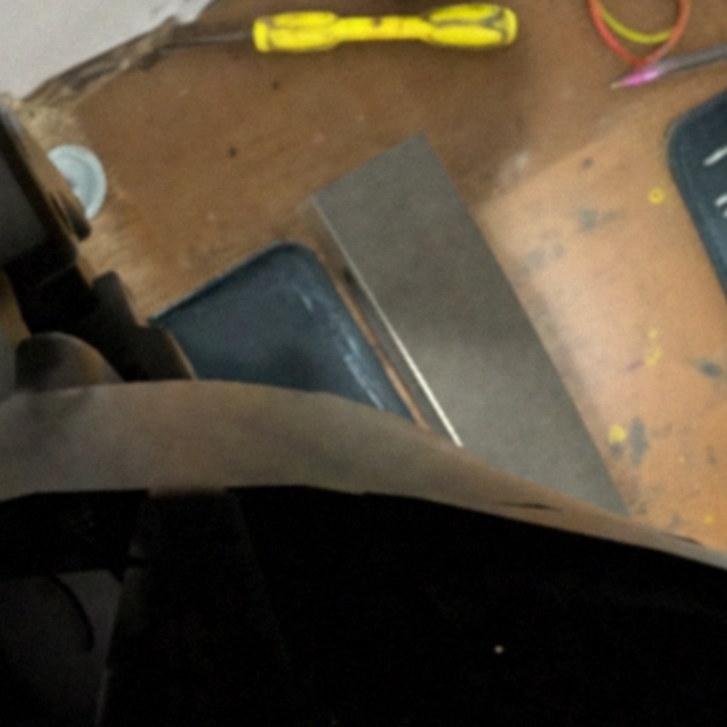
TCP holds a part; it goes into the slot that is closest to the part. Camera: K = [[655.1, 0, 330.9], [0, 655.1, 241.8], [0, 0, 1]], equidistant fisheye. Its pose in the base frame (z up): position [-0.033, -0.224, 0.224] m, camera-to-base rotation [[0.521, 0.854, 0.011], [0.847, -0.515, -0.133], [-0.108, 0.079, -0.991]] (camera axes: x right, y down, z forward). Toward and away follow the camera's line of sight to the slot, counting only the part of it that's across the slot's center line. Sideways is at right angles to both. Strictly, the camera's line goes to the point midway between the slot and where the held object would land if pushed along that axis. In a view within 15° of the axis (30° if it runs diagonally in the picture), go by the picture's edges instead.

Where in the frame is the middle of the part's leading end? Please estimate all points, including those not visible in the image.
[376, 358]
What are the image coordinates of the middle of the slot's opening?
[424, 405]
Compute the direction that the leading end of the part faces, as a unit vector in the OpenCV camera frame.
[0.83, -0.51, 0.25]
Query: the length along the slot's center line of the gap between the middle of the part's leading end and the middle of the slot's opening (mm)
4 mm
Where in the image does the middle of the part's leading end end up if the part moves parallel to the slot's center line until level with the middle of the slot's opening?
[387, 350]
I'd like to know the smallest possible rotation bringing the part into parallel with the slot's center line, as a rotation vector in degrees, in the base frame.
[0, 0, 0]
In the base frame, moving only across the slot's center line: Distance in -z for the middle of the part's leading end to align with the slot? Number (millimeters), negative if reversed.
-3
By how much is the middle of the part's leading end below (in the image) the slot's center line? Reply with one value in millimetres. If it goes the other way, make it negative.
-17
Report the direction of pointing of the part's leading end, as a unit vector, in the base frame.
[0.00, 0.93, -0.38]
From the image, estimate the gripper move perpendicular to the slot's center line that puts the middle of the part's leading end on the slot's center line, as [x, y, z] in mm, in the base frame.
[17.0, 1.2, 2.8]
